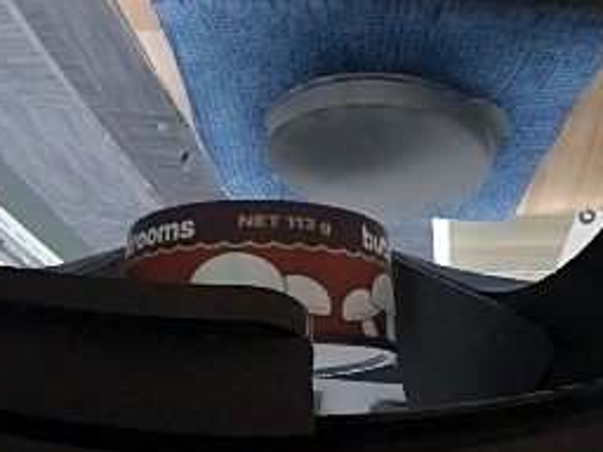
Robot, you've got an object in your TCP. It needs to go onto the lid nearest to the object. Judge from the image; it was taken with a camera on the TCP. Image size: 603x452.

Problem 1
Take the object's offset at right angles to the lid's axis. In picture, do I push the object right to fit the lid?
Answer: Yes
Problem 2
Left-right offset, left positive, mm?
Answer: 27.4 mm
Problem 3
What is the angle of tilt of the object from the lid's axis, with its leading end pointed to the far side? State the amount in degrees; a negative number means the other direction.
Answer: -3
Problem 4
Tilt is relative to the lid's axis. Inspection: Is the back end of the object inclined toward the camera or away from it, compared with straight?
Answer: The back end is inclined 3° away from the camera.
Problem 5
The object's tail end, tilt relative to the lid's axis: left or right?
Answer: Right
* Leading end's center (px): [258, 247]
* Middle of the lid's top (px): [377, 169]
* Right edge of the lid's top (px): [489, 182]
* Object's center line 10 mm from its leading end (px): [257, 284]
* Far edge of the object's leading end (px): [259, 280]
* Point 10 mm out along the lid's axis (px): [374, 202]
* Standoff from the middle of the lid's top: 27.8 mm
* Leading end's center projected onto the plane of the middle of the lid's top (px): [278, 155]
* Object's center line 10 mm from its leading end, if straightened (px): [250, 283]
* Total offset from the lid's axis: 27.4 mm
